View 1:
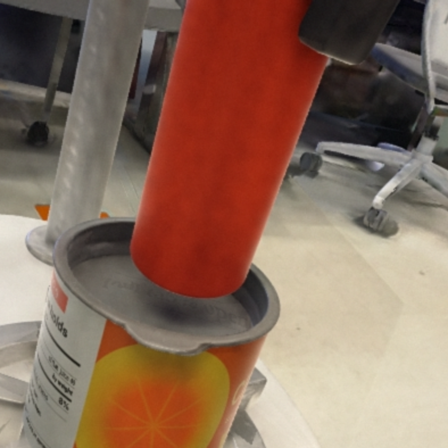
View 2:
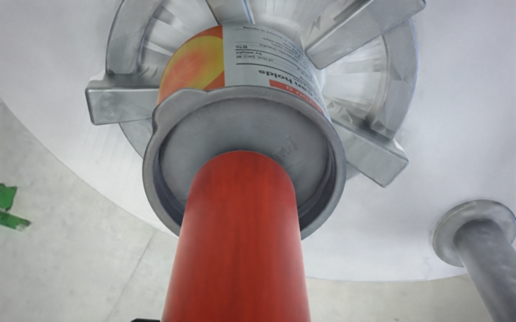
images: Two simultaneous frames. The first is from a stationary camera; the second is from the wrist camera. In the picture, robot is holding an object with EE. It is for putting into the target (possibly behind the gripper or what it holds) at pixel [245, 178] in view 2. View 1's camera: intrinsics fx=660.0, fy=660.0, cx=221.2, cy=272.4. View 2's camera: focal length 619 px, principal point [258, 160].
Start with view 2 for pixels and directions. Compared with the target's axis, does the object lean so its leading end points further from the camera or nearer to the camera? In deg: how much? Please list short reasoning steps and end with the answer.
If it were straight, the object would be seen about 36° from end-on
It's seen about 29° from end-on
Its tail end leans 36 - 29 = 7° nearer to the camera, so its leading end points further from the camera
Answer: 7 degrees further
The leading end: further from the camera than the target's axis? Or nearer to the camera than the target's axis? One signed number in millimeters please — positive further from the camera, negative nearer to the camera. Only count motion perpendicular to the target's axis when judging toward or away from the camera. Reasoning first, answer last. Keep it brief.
View 2: leading end at [242, 196], target at [245, 178]
View 1: leading end at [187, 262], target at [170, 273]
Let g be the gap along the axis, d the offset away from view 2's camera, and s the offset to the right in view 2
s ≈ -1.2 mm
In view 2 it looks 6.0 mm out along the axis: 0.56 g + 0.83 d = 6.0
In view 1 it looks 4.5 mm out along the axis: 0.88 g + 0.41 d + 0.24 s = 4.5
Solving: g = 3.0 mm, d = 5.2 mm
Answer: 5.2
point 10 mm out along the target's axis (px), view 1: [180, 243]
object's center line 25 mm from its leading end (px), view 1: [210, 188]
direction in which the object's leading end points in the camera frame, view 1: [-0.27, 0.78, 0.56]
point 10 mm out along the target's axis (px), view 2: [246, 196]
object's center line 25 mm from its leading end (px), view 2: [240, 238]
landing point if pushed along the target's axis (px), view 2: [242, 191]
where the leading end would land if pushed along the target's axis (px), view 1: [184, 271]
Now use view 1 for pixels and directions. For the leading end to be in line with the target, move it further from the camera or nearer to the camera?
nearer
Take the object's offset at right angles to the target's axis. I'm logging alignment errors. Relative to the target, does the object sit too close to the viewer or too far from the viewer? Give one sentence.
It sits too far from the viewer.
